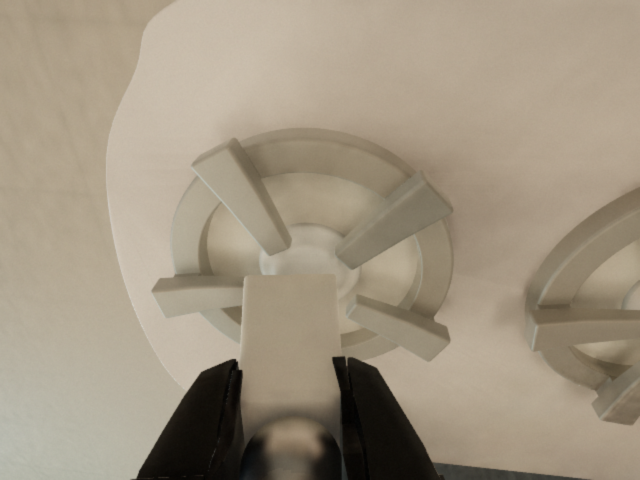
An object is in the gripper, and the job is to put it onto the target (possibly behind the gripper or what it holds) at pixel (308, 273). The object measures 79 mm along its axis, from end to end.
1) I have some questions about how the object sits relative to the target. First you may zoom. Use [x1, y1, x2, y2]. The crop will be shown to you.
[120, 150, 450, 480]
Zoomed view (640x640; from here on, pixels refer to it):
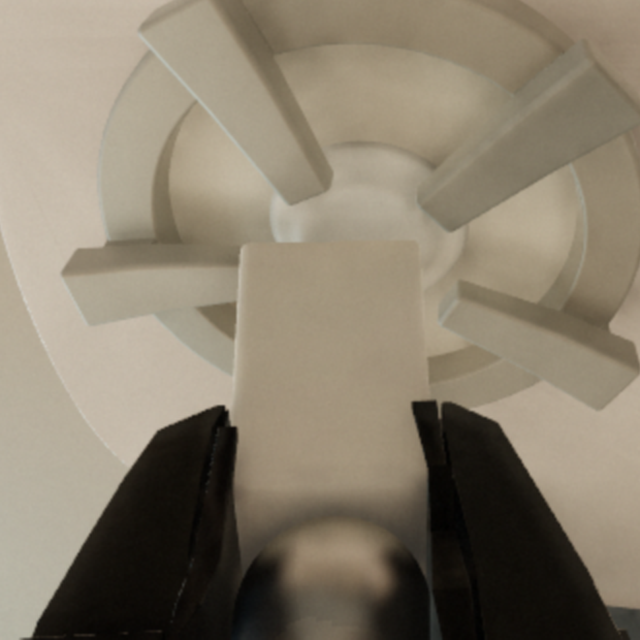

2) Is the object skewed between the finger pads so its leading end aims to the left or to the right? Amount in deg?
Left, 1°

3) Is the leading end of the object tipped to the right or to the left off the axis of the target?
Left

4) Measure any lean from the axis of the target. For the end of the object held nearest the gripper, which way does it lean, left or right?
right

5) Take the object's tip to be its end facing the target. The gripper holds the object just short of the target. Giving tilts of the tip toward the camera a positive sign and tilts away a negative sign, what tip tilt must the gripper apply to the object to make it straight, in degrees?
+12°

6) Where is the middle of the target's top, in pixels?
[365, 239]

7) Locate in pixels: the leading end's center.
[332, 316]

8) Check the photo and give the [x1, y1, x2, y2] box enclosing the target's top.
[296, 179, 438, 293]

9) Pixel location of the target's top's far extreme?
[355, 292]

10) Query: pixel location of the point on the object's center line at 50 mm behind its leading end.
[333, 507]

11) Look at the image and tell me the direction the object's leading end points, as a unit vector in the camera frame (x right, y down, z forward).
[-0.07, -0.39, 0.92]

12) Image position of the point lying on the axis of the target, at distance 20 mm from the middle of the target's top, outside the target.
[355, 297]

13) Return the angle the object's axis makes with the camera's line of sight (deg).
34°

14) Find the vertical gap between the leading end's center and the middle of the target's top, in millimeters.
26.3 mm

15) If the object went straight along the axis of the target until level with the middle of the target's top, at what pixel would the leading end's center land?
[348, 237]
